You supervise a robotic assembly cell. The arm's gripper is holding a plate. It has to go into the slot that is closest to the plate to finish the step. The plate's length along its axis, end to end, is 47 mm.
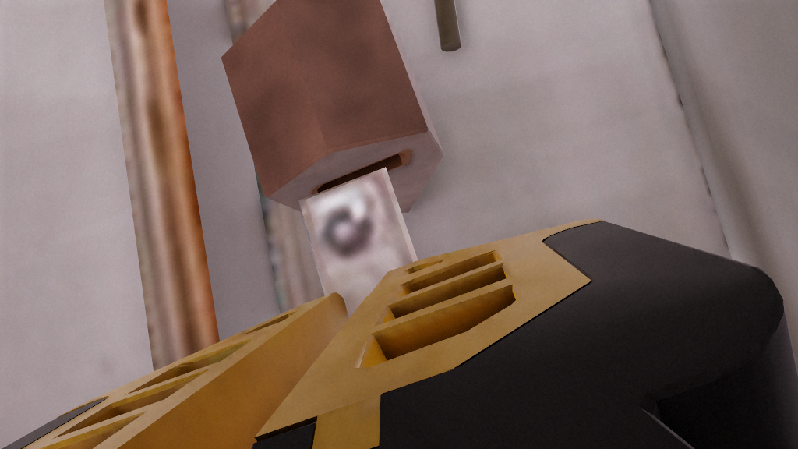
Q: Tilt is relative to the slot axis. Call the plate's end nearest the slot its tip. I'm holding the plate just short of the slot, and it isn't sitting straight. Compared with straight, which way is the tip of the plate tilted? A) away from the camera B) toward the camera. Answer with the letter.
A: A

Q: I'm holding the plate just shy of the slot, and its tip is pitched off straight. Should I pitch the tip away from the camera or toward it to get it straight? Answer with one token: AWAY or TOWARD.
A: TOWARD

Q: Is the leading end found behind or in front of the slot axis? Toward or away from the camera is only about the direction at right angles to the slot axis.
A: in front

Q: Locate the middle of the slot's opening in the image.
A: [359, 176]

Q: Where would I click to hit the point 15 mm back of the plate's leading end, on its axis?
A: [367, 275]

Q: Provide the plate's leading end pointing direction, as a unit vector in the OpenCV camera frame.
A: [-0.31, -0.91, 0.27]

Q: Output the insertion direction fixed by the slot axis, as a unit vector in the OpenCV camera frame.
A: [-0.33, -0.92, 0.20]

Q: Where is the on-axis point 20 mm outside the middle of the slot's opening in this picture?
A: [396, 282]

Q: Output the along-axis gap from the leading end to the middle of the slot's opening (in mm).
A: 4 mm

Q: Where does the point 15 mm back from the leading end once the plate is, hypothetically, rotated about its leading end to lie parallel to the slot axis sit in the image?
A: [369, 275]

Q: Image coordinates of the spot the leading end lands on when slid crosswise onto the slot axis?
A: [366, 196]

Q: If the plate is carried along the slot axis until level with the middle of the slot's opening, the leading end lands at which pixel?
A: [332, 164]
